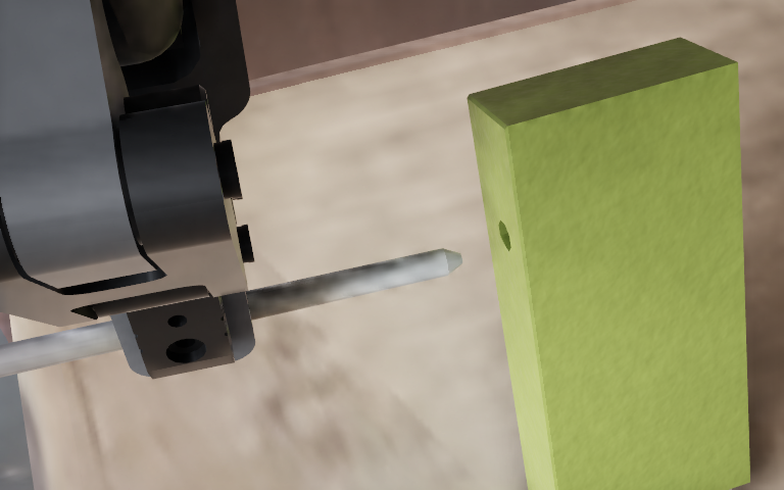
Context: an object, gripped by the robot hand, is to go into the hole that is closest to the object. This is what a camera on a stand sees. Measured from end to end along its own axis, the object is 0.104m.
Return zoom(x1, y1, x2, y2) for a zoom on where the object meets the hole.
zoom(290, 90, 560, 360)
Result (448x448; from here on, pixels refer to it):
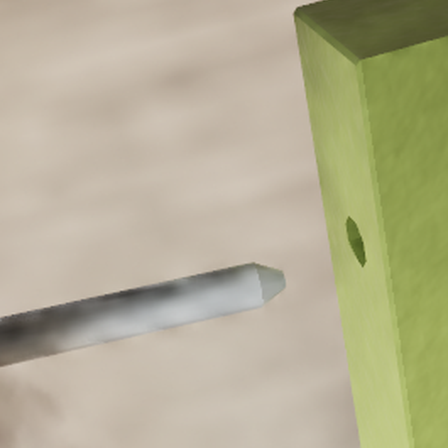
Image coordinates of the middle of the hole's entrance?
(355, 241)
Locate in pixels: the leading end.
(283, 279)
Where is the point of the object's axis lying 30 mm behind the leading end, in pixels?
(21, 337)
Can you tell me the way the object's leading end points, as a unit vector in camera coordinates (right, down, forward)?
[0.97, -0.21, 0.10]
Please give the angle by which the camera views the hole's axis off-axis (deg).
75°
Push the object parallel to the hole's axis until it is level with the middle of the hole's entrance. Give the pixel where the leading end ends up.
(363, 255)
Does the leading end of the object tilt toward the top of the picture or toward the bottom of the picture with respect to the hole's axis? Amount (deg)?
down, 4°
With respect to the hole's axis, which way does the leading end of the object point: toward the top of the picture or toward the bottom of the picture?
down
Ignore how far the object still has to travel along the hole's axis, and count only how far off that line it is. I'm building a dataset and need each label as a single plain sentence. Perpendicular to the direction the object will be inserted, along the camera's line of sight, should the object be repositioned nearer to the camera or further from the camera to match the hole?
It should be repositioned further from the camera.
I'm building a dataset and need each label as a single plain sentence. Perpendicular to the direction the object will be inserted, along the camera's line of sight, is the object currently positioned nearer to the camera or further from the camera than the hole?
It is positioned nearer to the camera.
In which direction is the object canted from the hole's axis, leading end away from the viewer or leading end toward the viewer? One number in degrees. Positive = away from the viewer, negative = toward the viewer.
-3
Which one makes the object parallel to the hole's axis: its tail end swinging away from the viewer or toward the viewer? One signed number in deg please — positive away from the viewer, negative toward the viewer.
-3
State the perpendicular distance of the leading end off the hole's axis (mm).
2 mm
